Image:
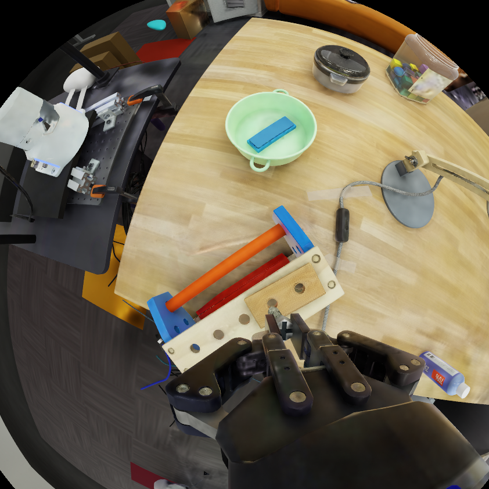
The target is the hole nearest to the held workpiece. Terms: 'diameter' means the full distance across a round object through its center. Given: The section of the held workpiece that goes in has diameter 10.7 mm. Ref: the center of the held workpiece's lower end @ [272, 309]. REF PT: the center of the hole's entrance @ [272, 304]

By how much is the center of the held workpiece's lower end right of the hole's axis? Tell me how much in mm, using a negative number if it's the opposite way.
-1.4
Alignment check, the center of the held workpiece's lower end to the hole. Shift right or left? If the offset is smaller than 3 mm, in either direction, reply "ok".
ok
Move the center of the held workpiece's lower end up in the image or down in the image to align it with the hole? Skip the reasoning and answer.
Down
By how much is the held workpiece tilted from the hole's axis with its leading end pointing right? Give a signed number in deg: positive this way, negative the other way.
-9
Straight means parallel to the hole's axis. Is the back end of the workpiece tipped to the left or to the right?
right
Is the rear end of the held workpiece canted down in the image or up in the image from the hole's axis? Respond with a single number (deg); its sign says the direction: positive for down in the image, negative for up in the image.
5
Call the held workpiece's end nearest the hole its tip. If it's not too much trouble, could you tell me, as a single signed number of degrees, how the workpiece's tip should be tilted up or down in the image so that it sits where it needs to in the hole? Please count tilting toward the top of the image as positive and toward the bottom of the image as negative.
-5°
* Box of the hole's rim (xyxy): [267, 298, 277, 309]
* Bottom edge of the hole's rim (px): [272, 309]
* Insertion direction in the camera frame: [0.08, -0.16, 0.98]
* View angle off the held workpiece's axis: 22 deg
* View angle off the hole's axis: 13 deg
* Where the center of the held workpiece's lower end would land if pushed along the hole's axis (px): [271, 301]
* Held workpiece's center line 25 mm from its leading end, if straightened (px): [272, 316]
